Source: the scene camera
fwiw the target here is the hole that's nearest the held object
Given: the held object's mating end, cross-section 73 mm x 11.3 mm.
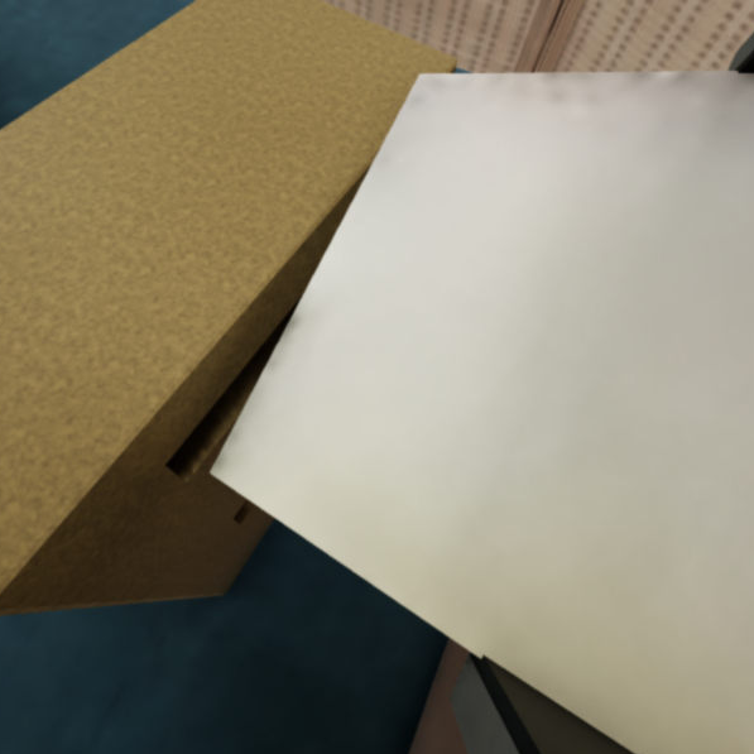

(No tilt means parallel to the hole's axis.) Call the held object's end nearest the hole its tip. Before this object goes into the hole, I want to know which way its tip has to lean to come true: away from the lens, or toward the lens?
Toward the lens
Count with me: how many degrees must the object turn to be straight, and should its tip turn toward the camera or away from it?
18 degrees, toward the camera.
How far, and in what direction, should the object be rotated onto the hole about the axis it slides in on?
18 degrees clockwise
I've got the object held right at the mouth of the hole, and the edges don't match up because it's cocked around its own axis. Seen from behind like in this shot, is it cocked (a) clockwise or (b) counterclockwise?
b
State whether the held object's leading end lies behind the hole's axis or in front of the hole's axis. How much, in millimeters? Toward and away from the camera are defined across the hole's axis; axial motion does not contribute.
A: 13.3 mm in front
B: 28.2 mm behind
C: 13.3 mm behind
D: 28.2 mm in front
A
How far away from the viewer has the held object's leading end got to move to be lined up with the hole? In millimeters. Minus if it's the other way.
13.3
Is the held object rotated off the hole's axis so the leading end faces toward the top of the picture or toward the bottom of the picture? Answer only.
down
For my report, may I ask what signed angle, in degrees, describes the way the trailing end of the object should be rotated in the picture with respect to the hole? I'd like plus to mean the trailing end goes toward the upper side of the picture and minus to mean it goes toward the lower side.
-9°
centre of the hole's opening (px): (297, 320)
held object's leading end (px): (334, 281)
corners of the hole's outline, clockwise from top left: (389, 187), (381, 229), (186, 483), (164, 465)
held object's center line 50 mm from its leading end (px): (687, 382)
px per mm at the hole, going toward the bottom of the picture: 5.0
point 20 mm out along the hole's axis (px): (384, 368)
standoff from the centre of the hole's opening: 7.3 mm
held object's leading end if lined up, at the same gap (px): (328, 338)
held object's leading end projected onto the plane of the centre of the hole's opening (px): (297, 261)
